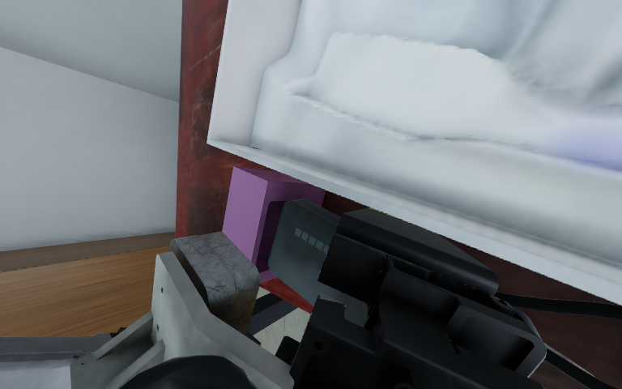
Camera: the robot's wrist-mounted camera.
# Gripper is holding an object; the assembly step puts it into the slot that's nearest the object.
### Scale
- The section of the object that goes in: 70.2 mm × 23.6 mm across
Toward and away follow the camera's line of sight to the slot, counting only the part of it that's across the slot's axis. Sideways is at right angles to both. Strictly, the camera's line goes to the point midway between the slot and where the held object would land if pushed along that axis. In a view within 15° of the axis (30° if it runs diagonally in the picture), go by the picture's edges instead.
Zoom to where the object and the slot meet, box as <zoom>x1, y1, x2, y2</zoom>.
<zoom>170, 130, 360, 320</zoom>
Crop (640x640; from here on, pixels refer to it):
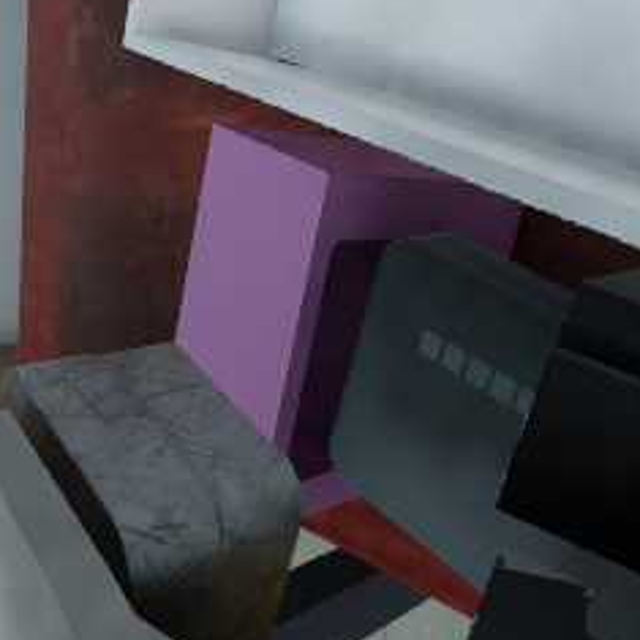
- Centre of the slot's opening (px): (341, 362)
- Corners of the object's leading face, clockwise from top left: (380, 243), (434, 234), (377, 425), (322, 452)
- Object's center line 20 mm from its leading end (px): (434, 379)
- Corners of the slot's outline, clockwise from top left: (333, 240), (402, 239), (349, 464), (279, 488)
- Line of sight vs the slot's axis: 49.2°
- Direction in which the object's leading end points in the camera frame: [-0.79, -0.39, 0.48]
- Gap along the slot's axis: 7.2 mm
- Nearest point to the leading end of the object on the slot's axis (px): (358, 373)
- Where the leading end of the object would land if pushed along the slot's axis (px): (361, 332)

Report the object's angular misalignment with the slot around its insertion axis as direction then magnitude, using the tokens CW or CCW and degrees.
CCW 2.6

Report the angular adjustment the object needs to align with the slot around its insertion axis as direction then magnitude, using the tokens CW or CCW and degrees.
CW 2.6

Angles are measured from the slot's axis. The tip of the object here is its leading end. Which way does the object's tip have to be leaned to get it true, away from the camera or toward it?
Away

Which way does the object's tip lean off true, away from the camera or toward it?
Toward

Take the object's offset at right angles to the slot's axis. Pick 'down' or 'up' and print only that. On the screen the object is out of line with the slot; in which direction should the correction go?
down
